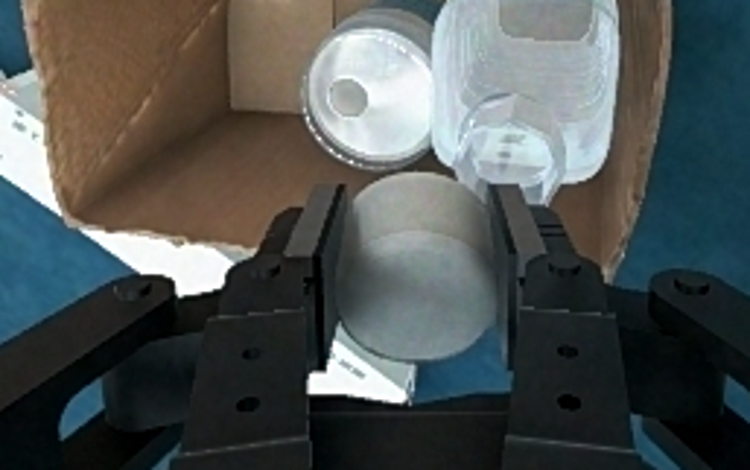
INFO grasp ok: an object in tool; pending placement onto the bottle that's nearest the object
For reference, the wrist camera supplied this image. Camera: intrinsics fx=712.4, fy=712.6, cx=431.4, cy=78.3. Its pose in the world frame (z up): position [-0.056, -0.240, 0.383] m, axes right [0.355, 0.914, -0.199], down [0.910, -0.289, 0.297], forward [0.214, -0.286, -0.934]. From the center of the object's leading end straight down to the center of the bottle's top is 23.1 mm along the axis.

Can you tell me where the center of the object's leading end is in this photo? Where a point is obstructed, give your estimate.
(417, 235)
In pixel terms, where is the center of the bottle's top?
(507, 170)
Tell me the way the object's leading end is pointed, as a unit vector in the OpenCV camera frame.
[-0.01, -0.43, 0.90]
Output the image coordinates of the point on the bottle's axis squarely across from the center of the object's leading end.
(496, 217)
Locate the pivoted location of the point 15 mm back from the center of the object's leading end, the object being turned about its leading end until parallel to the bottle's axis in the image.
(400, 274)
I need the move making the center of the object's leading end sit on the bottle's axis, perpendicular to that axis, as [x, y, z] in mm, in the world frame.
[0.4, 17.7, 0.0]
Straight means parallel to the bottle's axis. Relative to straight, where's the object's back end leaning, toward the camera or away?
It's leaning away from the camera.
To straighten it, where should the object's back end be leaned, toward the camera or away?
It should be leaned toward the camera.
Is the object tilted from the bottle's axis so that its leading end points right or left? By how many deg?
13.6 degrees left
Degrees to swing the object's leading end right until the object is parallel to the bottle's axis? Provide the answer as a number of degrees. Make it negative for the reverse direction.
13.6
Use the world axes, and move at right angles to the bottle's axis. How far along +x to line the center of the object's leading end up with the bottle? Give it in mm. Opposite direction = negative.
0.4
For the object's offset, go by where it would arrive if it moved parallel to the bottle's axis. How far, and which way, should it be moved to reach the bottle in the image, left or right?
14.3 mm right
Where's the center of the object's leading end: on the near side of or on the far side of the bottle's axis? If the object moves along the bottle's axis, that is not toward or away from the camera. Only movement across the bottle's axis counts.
Far side
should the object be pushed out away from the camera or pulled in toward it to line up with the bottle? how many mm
pulled in toward the camera, 10.4 mm
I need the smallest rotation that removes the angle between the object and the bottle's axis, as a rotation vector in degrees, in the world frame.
[8, -12, 0]
